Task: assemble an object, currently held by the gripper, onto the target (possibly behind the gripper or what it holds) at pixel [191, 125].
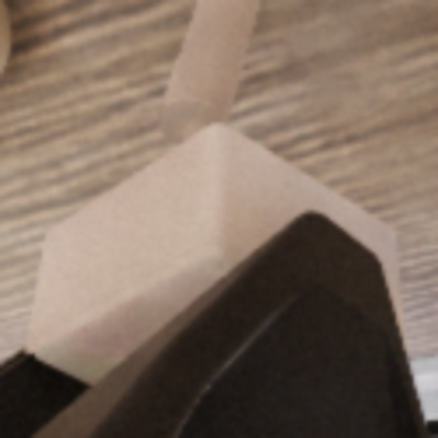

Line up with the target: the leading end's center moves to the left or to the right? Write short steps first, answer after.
Leading end at (220, 232), target at (191, 125)
Gap along the axis ≈ 14.3 mm
Pushed straight on, it lands at (240, 149)
Its miss has a component of 53.5 px to the right
Scale that way ≈ 7.97 px/mm
Offset = 53.5 / 7.97 = 6.7 mm
Answer: left

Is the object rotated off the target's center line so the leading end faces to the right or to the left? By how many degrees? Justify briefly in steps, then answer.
Leading end at (220, 232)
10 mm back along its center line: (216, 311)
If it were straight, that would be at (203, 301)
The difference has a component of 15.7 px to the right
At about 9.28 px/mm, that's 15.7 / 9.28 = 1.7 mm
Its tail end leans asin(1.7 / 10) = 10° that way, so its leading end points to the left
Answer: left, 10°

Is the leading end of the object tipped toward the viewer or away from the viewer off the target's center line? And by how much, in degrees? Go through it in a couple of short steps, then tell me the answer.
Leading end at (220, 232)
10 mm back along its center line: (216, 311)
If it were straight, that would be at (203, 301)
The difference has a component of 7.7 px away from the viewer
At about 5.84 px/mm, that's 7.7 / 5.84 = 1.3 mm
Its tail end leans asin(1.3 / 10) = 7° that way, so its leading end points toward the viewer
Answer: toward, 7°

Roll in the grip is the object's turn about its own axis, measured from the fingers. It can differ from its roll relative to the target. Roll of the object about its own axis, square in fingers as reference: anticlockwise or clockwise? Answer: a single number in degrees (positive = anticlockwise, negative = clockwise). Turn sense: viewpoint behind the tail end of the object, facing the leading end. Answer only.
7

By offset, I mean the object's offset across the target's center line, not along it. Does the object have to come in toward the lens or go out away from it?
in

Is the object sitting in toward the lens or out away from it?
out

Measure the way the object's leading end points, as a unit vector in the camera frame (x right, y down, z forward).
[0.01, -0.74, 0.67]
